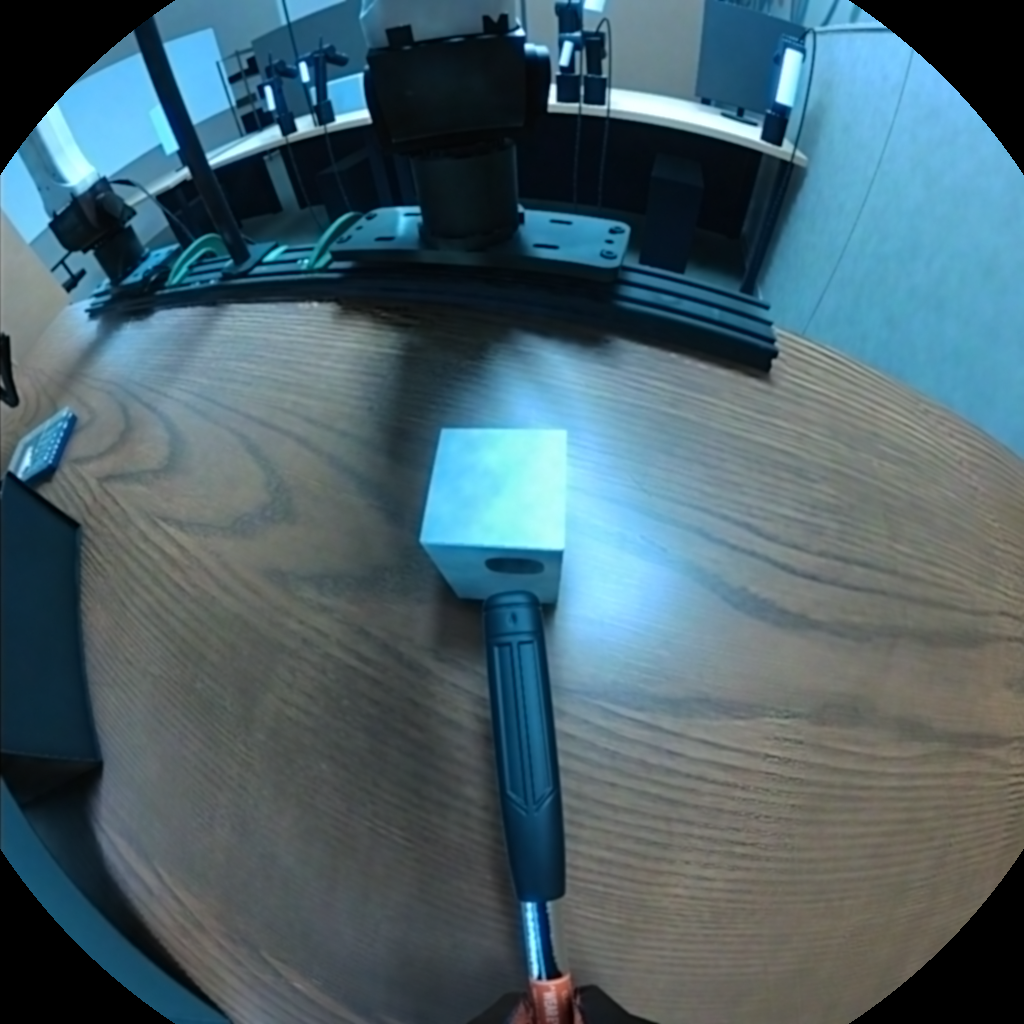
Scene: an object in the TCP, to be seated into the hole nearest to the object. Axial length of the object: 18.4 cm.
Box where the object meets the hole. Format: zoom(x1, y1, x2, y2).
zoom(290, 500, 690, 900)
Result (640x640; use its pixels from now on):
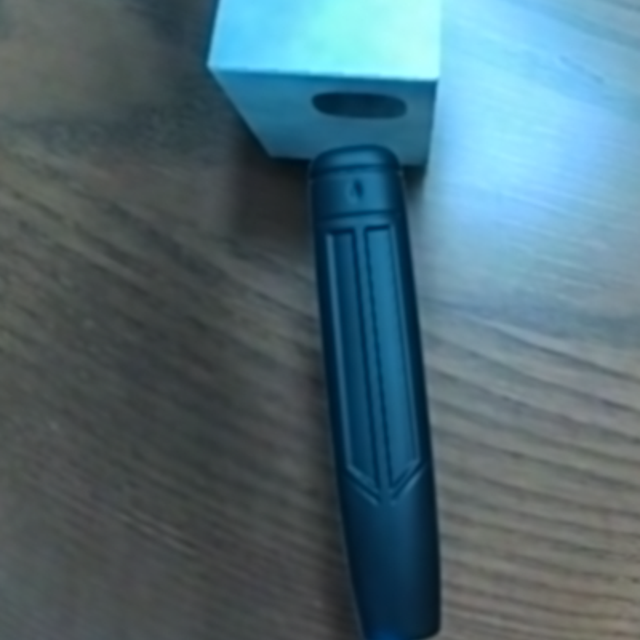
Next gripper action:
Swing the object's back end 9° to the left and 7° away from the viewer, pivoting on its leading end. Move the object 11.3 mm away from the viewer. Then guide it straight in.
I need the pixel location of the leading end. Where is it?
(353, 150)
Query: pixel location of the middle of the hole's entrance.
(359, 106)
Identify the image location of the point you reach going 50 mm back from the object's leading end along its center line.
(382, 446)
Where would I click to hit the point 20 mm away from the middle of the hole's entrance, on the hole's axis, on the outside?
(351, 207)
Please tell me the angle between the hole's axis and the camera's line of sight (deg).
71°
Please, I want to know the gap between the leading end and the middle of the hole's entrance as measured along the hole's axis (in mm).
12.2 mm
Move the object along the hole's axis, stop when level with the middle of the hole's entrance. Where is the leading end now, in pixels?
(358, 85)
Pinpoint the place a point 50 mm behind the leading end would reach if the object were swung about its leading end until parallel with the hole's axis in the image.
(328, 443)
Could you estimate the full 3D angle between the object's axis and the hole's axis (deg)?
12°
